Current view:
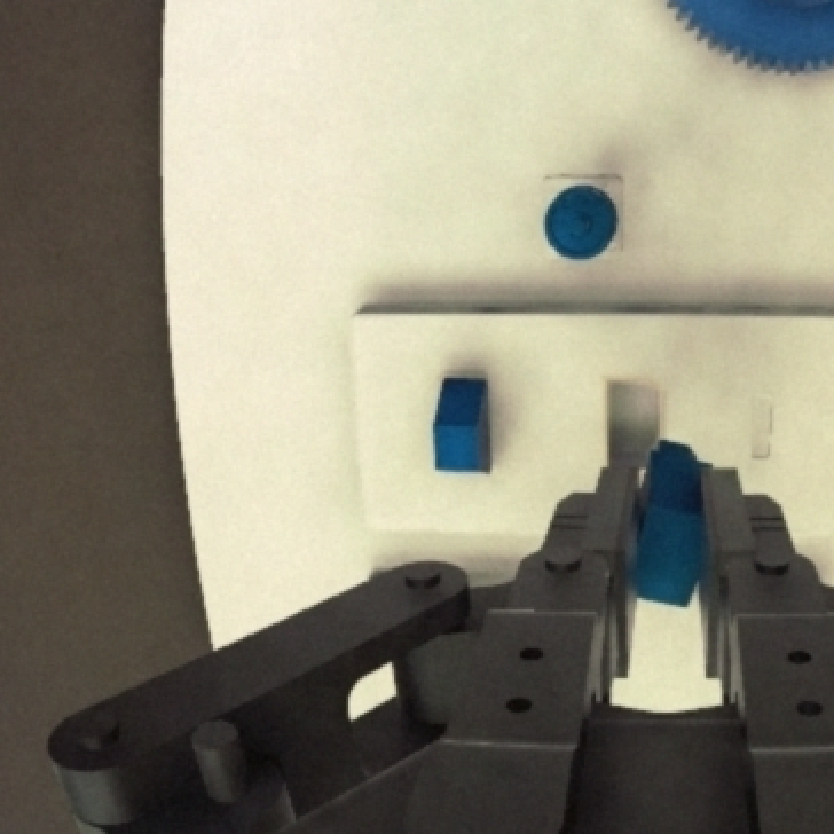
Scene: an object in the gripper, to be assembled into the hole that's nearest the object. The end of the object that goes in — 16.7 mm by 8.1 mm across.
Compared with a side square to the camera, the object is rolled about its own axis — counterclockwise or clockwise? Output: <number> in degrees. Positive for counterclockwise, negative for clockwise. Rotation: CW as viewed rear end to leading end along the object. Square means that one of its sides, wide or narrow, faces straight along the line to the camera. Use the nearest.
-14
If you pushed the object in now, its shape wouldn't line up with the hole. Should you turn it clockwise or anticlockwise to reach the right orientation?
Turn it anticlockwise.
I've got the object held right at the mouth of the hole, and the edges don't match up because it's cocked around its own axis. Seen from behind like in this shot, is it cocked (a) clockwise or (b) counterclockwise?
a
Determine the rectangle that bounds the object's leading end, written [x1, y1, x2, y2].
[641, 438, 694, 511]
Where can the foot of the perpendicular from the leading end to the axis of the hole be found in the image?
(636, 454)
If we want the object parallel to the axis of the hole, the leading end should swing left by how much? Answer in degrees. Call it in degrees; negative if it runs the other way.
5
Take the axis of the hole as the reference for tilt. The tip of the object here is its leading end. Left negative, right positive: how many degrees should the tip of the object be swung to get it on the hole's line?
-5°
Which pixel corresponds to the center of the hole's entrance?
(633, 425)
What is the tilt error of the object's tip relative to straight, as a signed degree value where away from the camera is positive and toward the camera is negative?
-13°
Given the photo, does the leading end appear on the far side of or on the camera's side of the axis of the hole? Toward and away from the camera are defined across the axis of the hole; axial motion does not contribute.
Far side
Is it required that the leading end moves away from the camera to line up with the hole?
No
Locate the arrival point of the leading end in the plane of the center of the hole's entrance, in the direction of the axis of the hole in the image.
(663, 446)
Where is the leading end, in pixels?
(668, 477)
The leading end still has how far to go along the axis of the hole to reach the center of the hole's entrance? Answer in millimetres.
20 mm
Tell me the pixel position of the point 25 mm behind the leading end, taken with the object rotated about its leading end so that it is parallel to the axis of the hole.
(678, 527)
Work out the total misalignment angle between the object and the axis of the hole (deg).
14 deg
